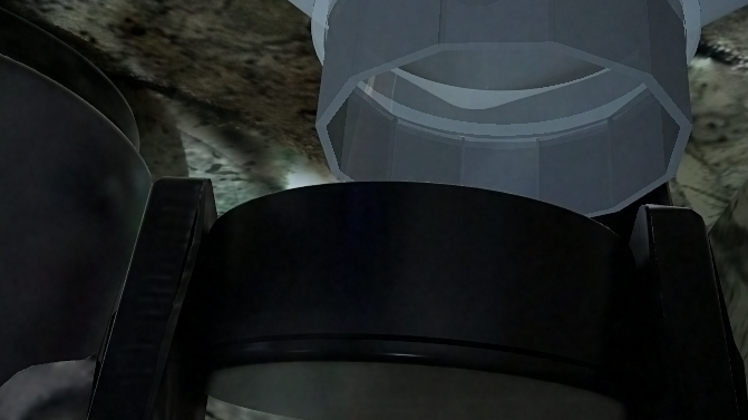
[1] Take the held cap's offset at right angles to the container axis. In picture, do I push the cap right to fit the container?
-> Yes

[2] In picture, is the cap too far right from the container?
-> No

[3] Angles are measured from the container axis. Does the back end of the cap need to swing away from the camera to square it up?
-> No

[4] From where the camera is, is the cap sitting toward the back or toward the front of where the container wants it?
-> back

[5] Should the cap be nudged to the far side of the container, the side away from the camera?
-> No
